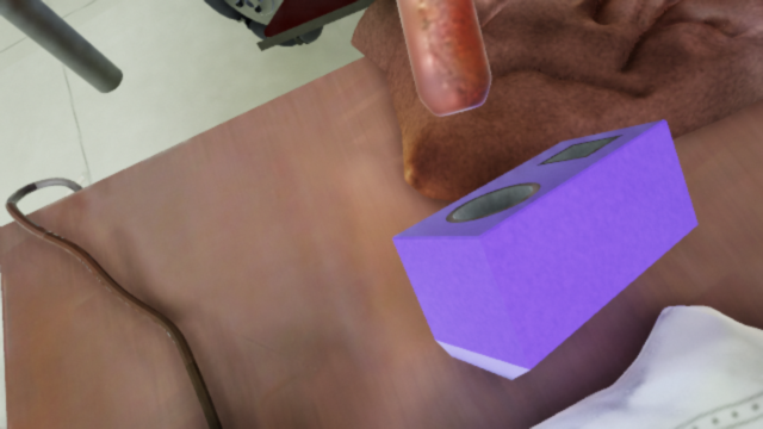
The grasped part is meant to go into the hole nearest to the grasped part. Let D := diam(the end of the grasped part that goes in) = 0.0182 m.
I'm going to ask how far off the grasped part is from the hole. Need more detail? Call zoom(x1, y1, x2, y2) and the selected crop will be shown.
zoom(340, 0, 710, 370)
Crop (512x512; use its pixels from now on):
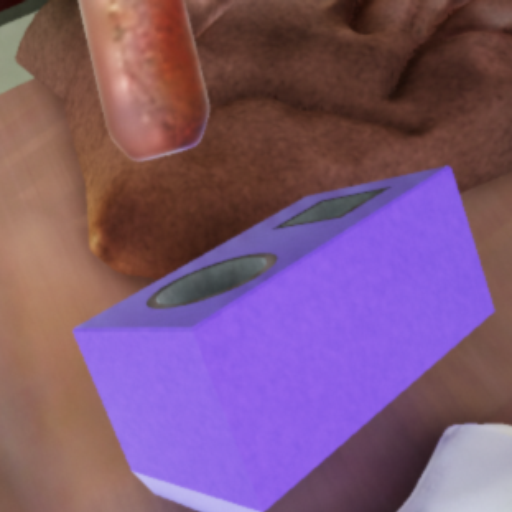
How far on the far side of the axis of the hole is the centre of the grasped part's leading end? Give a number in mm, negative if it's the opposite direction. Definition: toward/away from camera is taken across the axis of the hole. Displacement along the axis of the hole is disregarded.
-1
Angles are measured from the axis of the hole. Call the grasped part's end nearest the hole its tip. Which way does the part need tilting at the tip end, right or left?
Right
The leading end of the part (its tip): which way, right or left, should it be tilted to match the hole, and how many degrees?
Right, 8°
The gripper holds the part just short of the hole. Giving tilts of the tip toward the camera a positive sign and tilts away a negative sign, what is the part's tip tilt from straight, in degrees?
+5°
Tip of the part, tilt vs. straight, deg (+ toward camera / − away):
5°
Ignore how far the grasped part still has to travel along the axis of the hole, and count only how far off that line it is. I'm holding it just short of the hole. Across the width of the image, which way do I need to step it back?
To the left.
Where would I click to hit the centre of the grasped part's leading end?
x=166, y=154
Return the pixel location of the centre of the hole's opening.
x=210, y=280
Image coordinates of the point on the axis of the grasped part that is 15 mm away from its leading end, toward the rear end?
x=147, y=70
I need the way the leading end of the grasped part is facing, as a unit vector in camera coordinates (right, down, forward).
[0.24, 0.96, 0.10]
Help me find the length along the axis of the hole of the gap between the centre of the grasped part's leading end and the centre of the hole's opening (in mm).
25 mm
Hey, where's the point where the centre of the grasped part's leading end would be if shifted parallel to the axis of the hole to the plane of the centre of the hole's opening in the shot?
x=214, y=280
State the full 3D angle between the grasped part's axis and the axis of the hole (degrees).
9 degrees
